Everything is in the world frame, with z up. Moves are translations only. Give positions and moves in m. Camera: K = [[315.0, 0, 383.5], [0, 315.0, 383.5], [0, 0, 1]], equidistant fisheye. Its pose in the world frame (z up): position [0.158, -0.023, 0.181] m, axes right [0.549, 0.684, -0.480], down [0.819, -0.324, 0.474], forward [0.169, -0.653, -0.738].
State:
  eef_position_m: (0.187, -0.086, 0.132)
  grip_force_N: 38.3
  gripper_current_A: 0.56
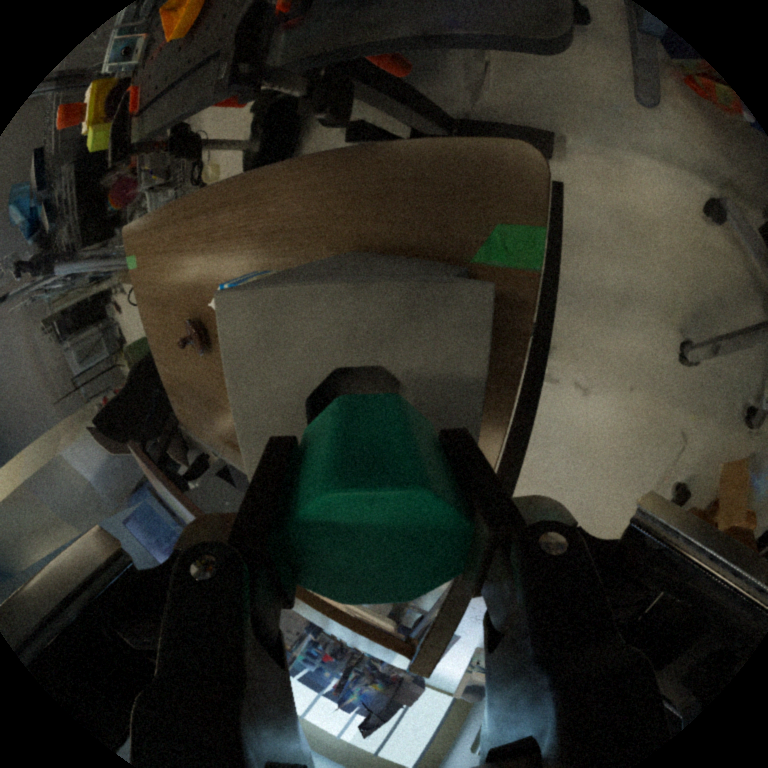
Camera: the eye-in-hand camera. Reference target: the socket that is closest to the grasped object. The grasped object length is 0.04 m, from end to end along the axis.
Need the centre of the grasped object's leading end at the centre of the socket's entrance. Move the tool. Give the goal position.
(0.183, -0.105, 0.110)

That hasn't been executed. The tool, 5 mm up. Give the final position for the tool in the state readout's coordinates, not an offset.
(0.187, -0.086, 0.137)
